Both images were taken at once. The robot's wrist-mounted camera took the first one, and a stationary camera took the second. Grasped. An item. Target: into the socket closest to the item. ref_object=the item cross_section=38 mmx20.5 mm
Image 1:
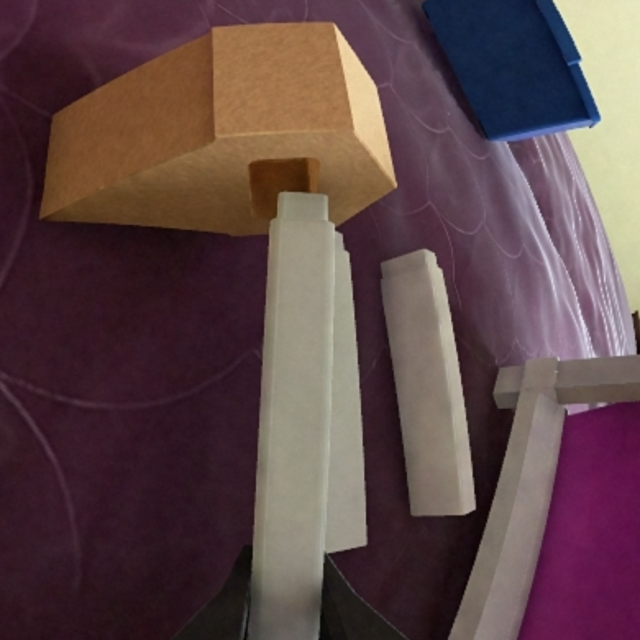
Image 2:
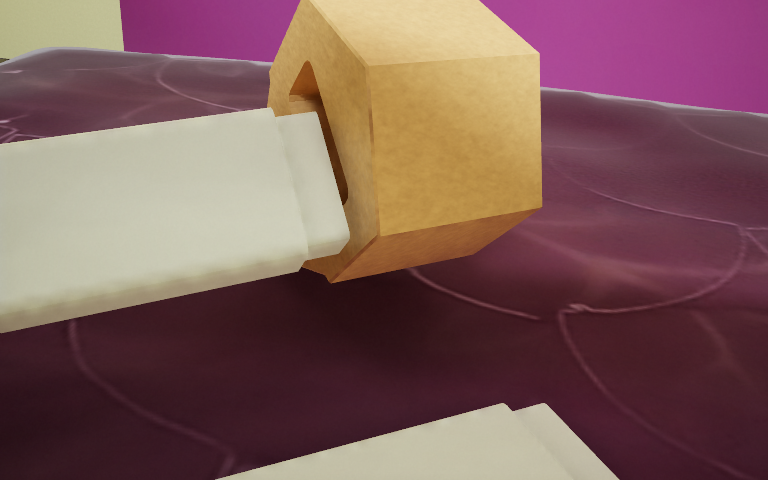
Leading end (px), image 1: (300, 216)
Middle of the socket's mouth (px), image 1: (283, 191)
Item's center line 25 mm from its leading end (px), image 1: (297, 281)
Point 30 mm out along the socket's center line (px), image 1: (290, 273)
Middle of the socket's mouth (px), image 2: (316, 143)
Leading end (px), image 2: (326, 183)
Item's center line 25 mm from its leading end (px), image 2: (227, 200)
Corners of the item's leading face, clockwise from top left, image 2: (315, 108), (351, 237), (337, 255), (304, 135)
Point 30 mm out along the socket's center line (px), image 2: (203, 156)
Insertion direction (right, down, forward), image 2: [0.89, -0.16, 0.43]
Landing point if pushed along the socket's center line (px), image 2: (337, 182)
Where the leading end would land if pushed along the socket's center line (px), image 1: (299, 209)
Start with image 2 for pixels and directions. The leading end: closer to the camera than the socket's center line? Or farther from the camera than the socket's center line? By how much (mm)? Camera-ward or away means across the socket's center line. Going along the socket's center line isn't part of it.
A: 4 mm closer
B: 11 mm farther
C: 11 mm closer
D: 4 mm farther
C
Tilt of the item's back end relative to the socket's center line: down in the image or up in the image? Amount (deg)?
1.8° down
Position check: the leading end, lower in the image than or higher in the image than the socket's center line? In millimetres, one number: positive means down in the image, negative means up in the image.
+10
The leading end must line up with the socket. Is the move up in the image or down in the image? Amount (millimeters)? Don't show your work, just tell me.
10 mm up
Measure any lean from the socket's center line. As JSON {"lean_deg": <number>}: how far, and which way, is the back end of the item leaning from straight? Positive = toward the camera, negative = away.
{"lean_deg": -6.4}
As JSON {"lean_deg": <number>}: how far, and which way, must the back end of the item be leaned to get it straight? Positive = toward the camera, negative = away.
{"lean_deg": 6.4}
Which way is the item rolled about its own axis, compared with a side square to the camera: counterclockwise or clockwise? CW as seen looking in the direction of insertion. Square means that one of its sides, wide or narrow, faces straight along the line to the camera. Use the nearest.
Counterclockwise
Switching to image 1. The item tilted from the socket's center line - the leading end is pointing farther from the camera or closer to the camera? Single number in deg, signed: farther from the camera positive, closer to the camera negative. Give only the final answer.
+1.2
